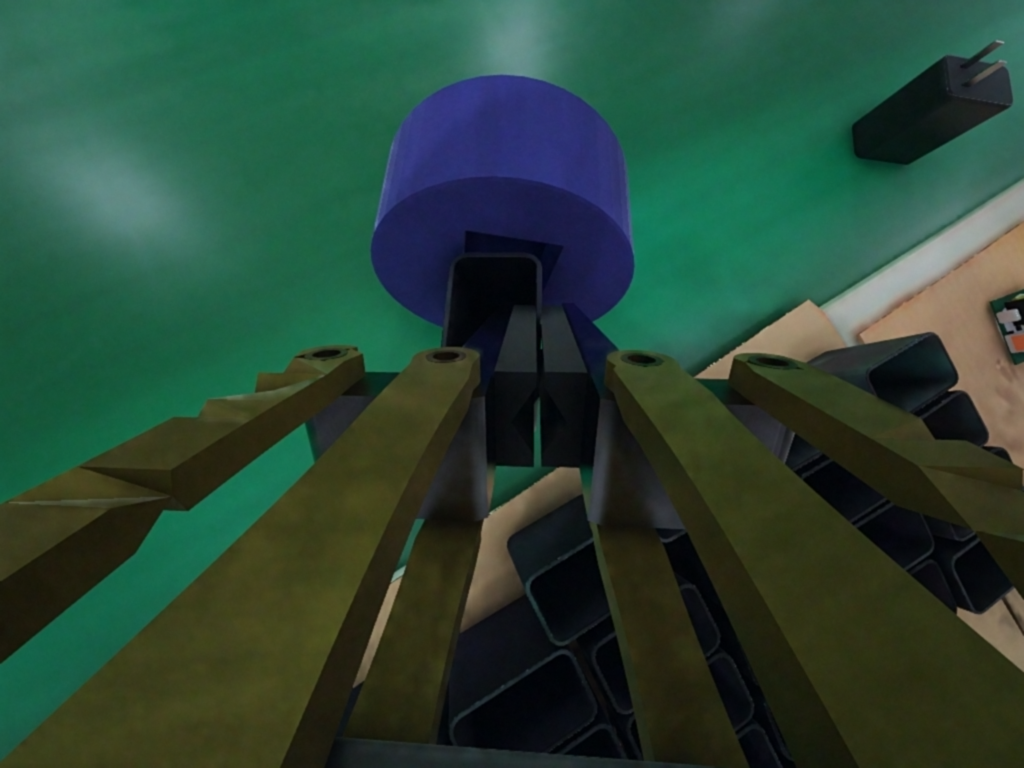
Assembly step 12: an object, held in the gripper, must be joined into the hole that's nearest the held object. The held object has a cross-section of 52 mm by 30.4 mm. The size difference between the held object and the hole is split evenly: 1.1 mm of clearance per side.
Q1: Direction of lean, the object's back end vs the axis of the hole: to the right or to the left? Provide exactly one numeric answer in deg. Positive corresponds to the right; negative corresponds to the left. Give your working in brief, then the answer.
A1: Leading end at [501, 294]
10 mm back along its center line: [500, 317]
If it were straight, that would be at [500, 316]
The difference has a component of 0.1 px to the right
At about 2.57 px/mm, that's 0.1 / 2.57 = 0.0 mm
Its back end leans asin(0.0 / 10) = 0° that way
Answer: 0
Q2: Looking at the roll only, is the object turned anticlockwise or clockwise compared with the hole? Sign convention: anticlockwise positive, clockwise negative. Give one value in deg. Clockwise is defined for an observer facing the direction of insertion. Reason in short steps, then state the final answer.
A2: Across its leading end, its midline runs from [469, 294] to [534, 295]
Matched to the hole, that would run from [468, 290] to [533, 298]
So it's rolled about 12° anticlockwise
Answer: 12
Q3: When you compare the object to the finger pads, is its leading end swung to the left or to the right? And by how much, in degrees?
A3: Unclear from this view: somewhere between 11 deg left and 31 deg right. A closer look or another angle would help.
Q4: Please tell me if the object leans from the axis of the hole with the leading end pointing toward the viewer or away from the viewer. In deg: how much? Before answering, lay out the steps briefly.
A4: If it were straight, the object would be seen about 57° from end-on
It's seen about 58° from end-on
Its back end leans 58 - 57 = 1° away from the viewer, so its leading end points toward the viewer
Answer: toward, 1 deg
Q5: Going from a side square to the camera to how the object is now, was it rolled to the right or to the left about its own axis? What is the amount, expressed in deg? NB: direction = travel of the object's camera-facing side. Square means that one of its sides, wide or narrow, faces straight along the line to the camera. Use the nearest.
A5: left, 6 deg
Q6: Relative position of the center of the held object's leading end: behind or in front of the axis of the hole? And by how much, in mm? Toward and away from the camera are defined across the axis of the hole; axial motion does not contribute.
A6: behind, 3.2 mm
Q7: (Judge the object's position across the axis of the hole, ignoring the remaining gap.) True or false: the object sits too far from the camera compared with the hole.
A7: True
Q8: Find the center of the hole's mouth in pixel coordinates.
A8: [502, 285]
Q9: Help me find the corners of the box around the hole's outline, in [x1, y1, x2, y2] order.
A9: [458, 230, 564, 323]
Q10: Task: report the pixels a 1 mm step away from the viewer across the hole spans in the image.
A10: 1.5
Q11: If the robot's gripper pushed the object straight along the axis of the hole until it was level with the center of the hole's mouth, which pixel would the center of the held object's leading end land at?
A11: [502, 290]
